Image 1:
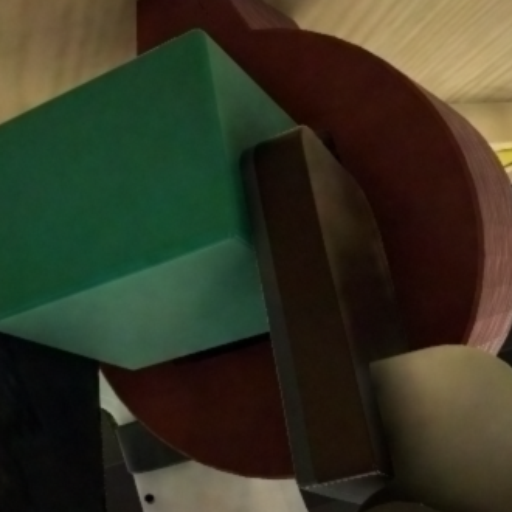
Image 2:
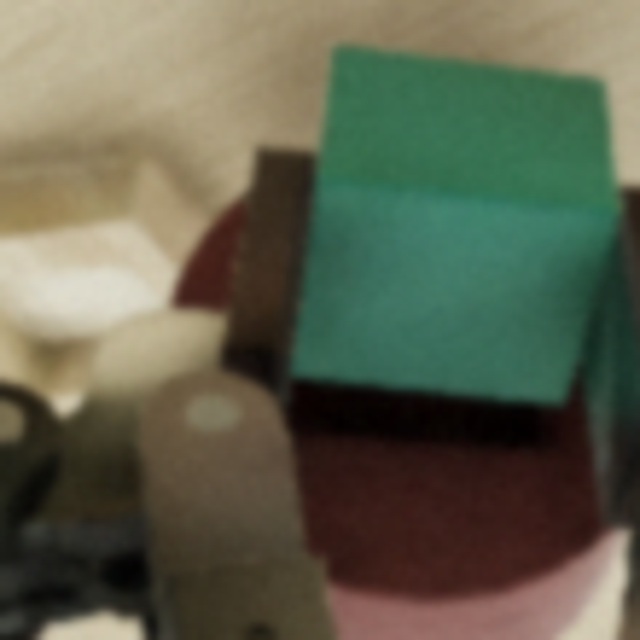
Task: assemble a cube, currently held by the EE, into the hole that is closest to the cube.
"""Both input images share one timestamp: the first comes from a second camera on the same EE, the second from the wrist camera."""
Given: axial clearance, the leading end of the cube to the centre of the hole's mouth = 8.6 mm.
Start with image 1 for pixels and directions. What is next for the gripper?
Tilt the cube's rear end 16 deg toward the bottom of the picture and 2 deg nearer to the camera, pivoting on its leading end. Move the cube 0.8 mm toward the top of the picture. Then slide it straight in.
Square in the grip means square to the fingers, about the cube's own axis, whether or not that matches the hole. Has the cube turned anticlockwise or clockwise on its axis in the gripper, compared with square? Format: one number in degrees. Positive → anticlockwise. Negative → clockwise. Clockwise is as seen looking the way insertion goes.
-1
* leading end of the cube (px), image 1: [221, 258]
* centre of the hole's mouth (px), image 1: [247, 253]
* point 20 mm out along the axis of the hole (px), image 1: [180, 252]
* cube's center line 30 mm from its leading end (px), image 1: [92, 184]
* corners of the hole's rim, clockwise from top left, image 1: [130, 209], [328, 125], [386, 305], [174, 368]
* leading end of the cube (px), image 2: [430, 319]
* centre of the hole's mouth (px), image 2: [425, 346]
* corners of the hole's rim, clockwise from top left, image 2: [298, 246], [560, 268], [560, 451], [278, 431]
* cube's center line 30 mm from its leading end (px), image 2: [468, 136]
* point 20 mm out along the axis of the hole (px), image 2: [440, 268]
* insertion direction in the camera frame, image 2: [-0.13, 0.60, 0.79]
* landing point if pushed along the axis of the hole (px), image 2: [424, 351]
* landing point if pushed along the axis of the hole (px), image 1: [248, 258]
